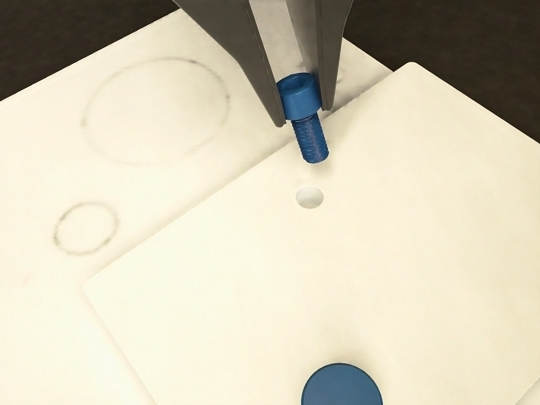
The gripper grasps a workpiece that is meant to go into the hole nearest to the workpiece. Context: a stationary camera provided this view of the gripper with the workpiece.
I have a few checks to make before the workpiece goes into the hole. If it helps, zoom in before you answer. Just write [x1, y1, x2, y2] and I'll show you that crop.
[220, 40, 410, 230]
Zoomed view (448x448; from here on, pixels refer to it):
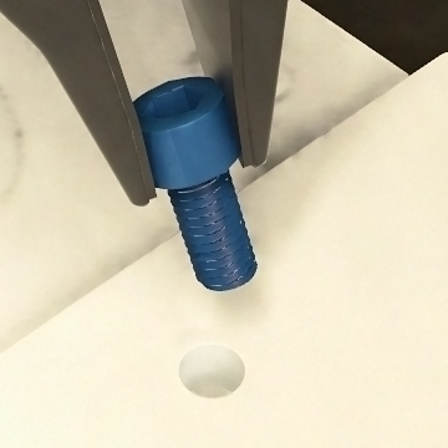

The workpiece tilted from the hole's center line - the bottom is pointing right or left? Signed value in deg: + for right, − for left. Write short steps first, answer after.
Bottom at (227, 272)
20 mm back along its center line: (185, 140)
If it were straight, that would be at (231, 164)
The difference has a component of 47.4 px left
At about 8.47 px/mm, that's 47.4 / 8.47 = 5.6 mm
Its back end leans asin(5.6 / 20) = 16° that way, so its bottom points right
Final answer: +16

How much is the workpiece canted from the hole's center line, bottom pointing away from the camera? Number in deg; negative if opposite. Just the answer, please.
-16

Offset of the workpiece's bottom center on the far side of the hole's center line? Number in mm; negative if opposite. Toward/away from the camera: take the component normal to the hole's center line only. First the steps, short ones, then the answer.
Bottom at (227, 272), hole at (211, 369)
Gap along the axis ≈ 18.0 mm
Pushed straight in, it lands at (224, 351)
Its miss has a component of 18.3 px farther from the camera
Scale that way ≈ 5.79 px/mm
Offset = 18.3 / 5.79 = 3.2 mm
Final answer: +3.2

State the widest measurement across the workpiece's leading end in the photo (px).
62

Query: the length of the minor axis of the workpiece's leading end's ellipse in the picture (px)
34

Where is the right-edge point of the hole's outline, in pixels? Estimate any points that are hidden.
(244, 370)

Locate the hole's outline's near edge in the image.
(210, 397)
